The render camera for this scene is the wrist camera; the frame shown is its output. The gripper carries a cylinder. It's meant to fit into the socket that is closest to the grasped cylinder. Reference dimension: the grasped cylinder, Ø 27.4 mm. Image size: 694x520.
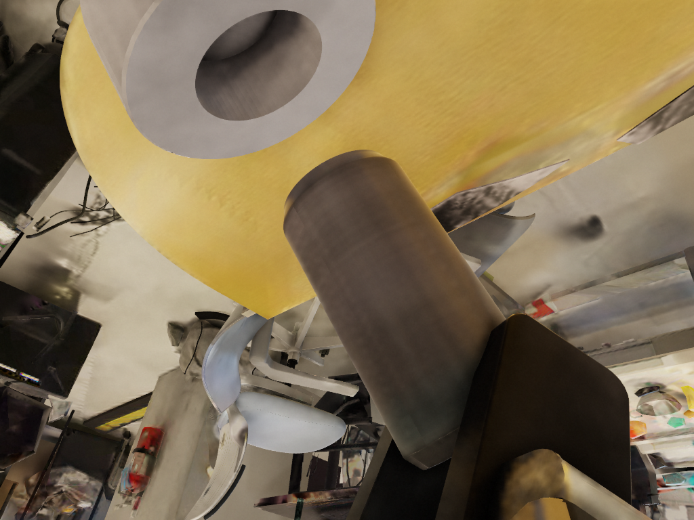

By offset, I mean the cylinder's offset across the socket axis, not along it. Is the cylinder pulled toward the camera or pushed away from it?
pulled

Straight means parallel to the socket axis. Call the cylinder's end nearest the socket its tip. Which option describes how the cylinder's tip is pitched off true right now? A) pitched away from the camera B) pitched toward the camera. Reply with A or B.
A

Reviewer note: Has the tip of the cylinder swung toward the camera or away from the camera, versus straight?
The tip has swung 5° away from the camera.

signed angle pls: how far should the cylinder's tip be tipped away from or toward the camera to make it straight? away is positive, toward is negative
-5°
